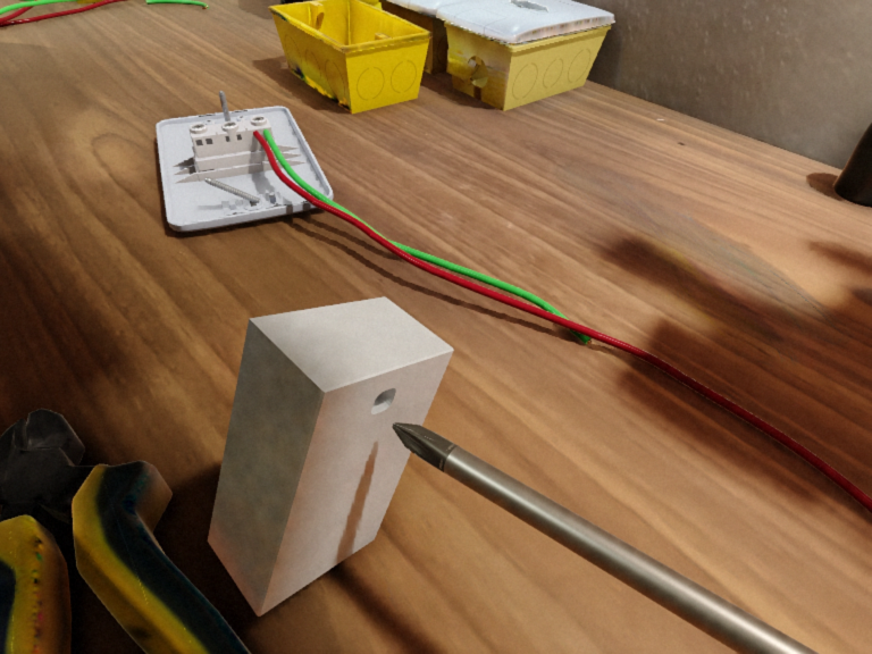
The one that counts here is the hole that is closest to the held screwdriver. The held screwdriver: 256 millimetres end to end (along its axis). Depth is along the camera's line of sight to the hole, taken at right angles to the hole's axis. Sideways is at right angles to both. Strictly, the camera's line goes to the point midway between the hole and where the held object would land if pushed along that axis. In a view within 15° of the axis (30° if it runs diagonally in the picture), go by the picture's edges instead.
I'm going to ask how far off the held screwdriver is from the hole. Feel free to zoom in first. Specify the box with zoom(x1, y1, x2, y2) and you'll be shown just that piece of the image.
zoom(360, 340, 540, 520)
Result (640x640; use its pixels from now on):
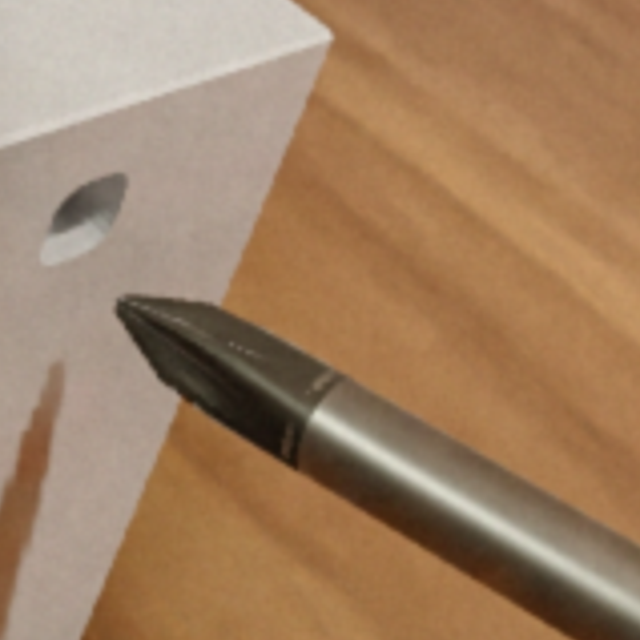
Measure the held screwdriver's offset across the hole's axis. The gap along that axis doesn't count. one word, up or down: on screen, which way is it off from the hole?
down
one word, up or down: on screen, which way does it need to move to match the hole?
up
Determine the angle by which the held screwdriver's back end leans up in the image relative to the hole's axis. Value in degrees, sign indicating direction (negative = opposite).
10.7
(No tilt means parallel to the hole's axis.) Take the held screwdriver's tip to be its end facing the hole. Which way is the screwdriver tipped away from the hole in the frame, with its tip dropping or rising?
dropping
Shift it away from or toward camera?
Toward
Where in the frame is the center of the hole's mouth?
(84,219)
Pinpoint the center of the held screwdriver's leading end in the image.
(119,302)
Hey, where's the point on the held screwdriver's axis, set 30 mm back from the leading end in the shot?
(564,568)
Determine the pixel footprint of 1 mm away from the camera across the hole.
7.9
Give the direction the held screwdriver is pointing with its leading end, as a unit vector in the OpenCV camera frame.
[-0.81, -0.37, 0.46]
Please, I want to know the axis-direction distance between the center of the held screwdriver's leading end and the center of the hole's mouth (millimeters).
3.1 mm
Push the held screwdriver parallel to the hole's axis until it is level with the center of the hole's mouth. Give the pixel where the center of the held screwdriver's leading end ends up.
(85,271)
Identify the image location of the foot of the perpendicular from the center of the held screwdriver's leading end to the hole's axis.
(119,250)
